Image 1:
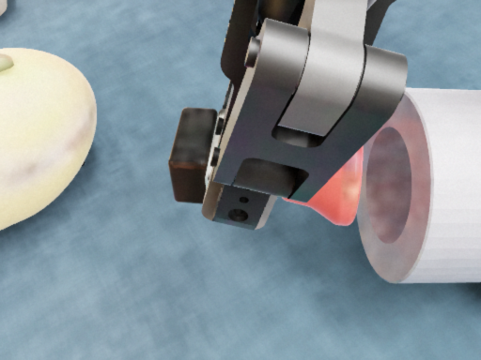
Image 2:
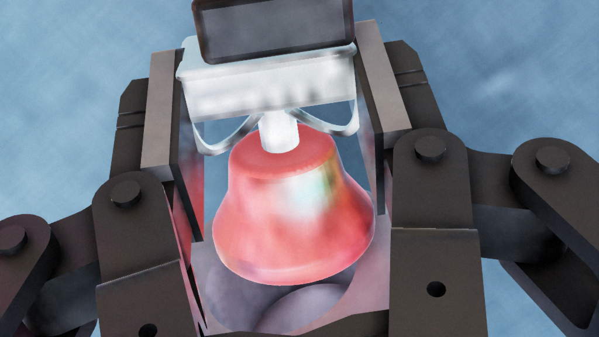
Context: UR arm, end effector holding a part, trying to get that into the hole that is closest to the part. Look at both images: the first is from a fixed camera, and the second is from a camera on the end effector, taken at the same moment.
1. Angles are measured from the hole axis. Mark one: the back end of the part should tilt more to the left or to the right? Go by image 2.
left
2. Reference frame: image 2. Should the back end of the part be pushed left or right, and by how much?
Left, 11.6°
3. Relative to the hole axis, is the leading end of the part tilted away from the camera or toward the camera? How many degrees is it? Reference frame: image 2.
toward, 4.6°
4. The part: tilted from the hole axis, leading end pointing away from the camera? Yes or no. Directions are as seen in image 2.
no
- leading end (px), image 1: (355, 170)
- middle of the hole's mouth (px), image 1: (386, 185)
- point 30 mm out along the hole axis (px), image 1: (302, 184)
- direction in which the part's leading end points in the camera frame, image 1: [0.99, 0.06, -0.09]
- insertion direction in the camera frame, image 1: [0.99, 0.01, 0.13]
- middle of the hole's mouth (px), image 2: (279, 269)
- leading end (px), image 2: (295, 235)
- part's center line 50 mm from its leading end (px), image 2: (264, 45)
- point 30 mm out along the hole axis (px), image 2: (239, 184)
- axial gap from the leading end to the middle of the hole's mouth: 9 mm
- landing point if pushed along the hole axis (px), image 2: (306, 260)
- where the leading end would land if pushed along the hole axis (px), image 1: (381, 170)
